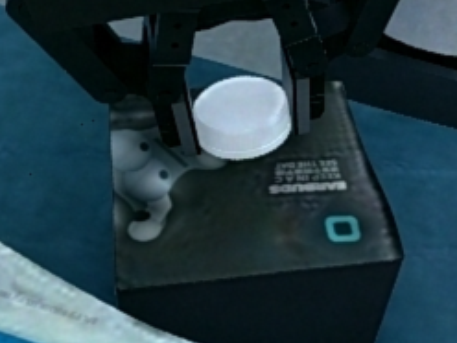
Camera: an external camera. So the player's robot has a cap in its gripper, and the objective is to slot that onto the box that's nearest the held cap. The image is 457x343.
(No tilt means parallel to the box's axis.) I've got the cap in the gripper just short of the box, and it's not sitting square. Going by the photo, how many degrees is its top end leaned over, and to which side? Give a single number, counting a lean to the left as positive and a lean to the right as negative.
12°
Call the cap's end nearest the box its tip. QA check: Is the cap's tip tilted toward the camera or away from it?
The tip is tilted 7° toward the camera.
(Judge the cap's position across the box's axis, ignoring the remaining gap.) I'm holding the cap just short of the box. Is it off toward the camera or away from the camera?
It's off away from the camera.
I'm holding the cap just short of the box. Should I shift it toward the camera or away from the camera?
I should shift it toward the camera.
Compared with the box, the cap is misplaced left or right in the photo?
Left
